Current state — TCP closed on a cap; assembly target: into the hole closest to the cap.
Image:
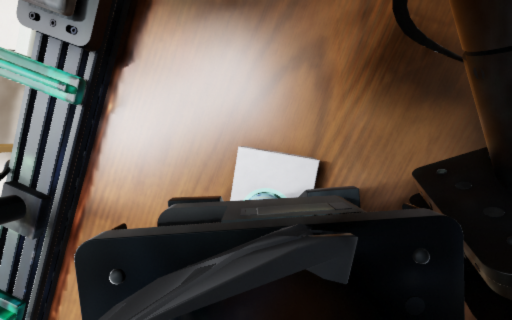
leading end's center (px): [263, 213]
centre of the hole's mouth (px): [266, 214]
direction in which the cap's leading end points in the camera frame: [0.01, -0.10, 1.00]
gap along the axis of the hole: 0.0041 m
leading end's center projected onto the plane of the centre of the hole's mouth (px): [264, 212]
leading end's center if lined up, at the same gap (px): [265, 216]
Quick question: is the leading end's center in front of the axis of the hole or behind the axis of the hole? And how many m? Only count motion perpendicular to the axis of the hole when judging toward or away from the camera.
0.0014 m in front
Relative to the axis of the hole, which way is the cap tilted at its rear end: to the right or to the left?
right
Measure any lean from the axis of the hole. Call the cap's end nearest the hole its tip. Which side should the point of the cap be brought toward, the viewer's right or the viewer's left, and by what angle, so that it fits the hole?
The viewer's right, 6°
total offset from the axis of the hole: 0.0024 m
